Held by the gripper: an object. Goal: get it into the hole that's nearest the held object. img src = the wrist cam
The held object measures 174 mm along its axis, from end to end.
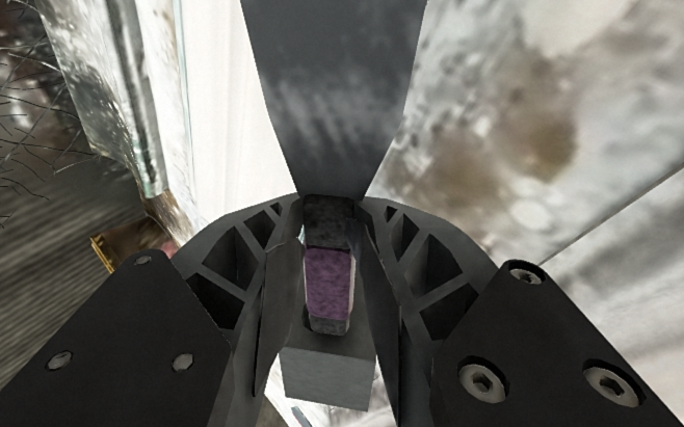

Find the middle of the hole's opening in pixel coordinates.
[325, 314]
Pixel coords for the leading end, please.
[329, 323]
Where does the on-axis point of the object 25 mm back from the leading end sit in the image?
[329, 292]
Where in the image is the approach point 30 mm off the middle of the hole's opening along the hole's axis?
[325, 277]
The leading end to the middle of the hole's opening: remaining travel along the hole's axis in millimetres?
1.0 mm
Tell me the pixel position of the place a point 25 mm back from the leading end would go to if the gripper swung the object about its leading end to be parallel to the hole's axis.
[329, 292]
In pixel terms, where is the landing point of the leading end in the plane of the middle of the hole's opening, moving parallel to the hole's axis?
[329, 324]
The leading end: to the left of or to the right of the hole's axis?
right
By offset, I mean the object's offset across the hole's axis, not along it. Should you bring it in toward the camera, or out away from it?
Out away from it
